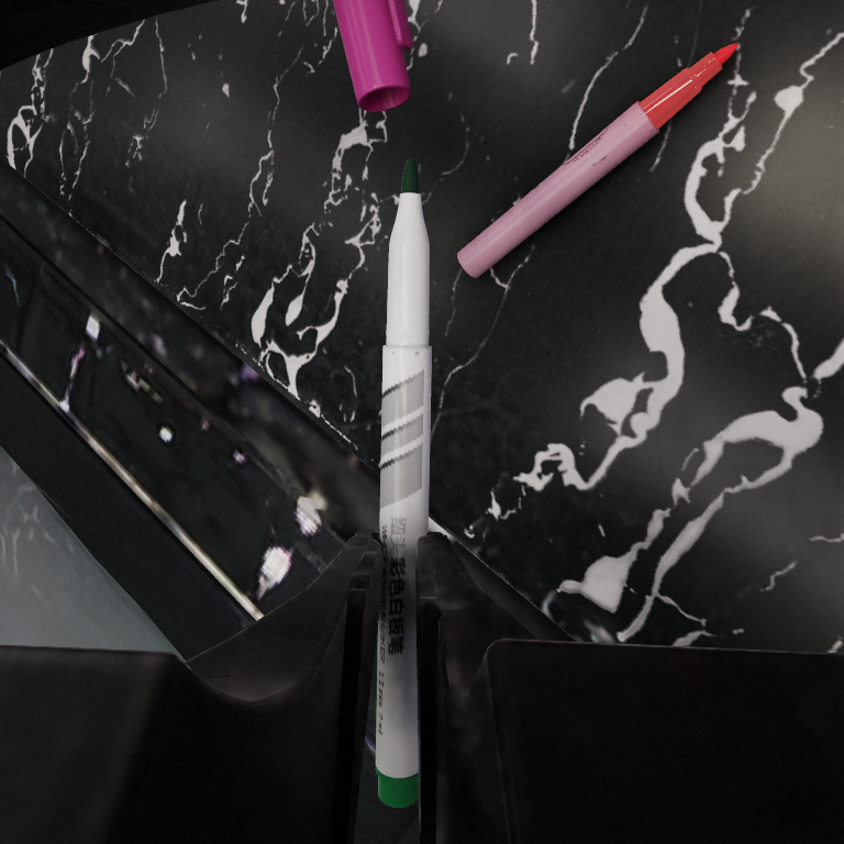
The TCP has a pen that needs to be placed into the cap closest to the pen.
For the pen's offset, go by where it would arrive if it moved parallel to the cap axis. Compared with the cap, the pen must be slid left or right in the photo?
Left

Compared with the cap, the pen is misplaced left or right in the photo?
Right

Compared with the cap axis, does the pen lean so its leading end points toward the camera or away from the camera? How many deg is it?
toward, 7°

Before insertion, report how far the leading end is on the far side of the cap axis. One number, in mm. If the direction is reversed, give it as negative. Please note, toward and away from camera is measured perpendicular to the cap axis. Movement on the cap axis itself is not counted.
-2.4

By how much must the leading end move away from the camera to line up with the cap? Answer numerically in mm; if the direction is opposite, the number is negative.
+2.4

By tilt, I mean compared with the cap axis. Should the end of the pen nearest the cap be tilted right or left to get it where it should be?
left

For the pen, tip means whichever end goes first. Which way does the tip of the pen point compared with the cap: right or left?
Right
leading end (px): [411, 157]
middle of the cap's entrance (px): [384, 99]
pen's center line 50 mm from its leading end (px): [406, 414]
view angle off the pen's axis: 78°
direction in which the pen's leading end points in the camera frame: [0.02, -0.99, -0.16]
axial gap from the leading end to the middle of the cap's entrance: 13.1 mm
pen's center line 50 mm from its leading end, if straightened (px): [468, 410]
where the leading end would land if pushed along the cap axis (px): [395, 90]
